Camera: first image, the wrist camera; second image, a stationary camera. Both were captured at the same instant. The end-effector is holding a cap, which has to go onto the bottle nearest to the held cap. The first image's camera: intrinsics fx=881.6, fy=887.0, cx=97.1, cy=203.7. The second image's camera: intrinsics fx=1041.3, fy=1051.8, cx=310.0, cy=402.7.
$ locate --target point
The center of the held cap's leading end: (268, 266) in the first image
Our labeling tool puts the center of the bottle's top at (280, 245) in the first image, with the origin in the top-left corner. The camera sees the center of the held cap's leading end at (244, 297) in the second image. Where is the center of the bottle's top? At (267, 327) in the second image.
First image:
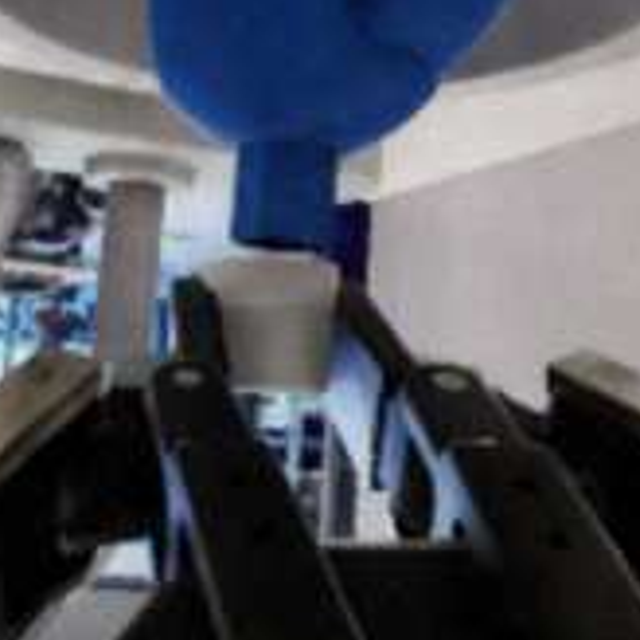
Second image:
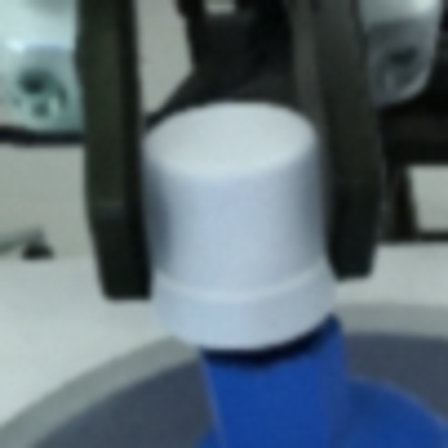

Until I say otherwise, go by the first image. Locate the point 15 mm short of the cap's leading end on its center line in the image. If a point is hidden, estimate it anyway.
(268, 347)
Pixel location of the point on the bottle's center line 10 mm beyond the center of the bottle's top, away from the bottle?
(277, 298)
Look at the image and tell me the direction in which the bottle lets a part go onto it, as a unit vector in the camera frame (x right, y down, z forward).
[0.10, -0.98, 0.18]
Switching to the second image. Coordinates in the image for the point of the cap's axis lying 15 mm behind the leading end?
(234, 194)
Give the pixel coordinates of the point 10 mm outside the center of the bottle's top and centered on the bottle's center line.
(256, 264)
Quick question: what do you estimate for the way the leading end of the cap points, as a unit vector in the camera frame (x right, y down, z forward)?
[0.04, 0.79, 0.61]
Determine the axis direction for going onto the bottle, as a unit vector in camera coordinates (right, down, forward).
[0.11, 0.77, 0.62]
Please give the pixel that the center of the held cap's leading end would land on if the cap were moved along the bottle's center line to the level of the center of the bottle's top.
(248, 324)
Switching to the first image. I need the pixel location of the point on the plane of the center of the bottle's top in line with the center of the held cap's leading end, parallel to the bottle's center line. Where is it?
(269, 243)
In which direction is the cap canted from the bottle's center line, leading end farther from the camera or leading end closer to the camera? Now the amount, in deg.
0°
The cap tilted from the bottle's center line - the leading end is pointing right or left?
Left
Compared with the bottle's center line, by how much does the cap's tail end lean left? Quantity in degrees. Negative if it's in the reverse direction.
-4
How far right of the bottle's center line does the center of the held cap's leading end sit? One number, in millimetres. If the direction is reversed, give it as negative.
-2.1
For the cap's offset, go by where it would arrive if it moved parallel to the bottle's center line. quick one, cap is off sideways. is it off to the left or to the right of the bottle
to the left
